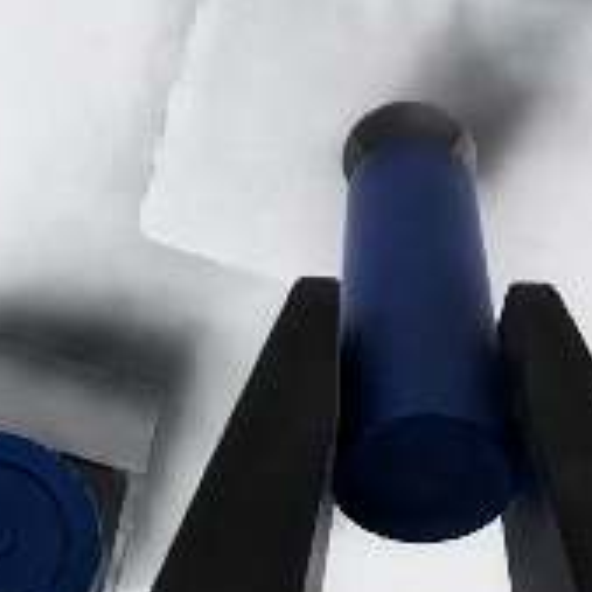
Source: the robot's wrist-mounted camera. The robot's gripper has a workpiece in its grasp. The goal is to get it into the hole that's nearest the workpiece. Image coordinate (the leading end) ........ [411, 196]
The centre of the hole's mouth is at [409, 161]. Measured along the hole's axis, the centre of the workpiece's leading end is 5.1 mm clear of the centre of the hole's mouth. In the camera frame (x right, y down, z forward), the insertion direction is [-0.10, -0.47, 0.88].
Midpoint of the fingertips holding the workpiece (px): [408, 305]
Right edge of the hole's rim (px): [475, 158]
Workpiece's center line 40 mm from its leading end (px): [420, 416]
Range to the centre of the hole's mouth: 13.0 cm
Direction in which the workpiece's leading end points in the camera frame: [-0.10, -0.45, 0.89]
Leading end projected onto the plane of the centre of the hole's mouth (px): [410, 175]
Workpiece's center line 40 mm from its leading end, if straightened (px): [422, 423]
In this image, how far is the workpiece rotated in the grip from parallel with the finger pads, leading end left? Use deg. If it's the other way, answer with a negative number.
-1
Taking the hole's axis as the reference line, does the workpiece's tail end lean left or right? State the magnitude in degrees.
0°
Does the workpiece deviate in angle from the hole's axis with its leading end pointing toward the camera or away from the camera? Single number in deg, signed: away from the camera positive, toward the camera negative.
1
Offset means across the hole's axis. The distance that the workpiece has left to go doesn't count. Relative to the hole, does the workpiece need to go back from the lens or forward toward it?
Forward toward the lens, 2 mm.
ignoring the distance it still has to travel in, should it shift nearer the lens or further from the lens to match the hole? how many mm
nearer the lens, 2 mm
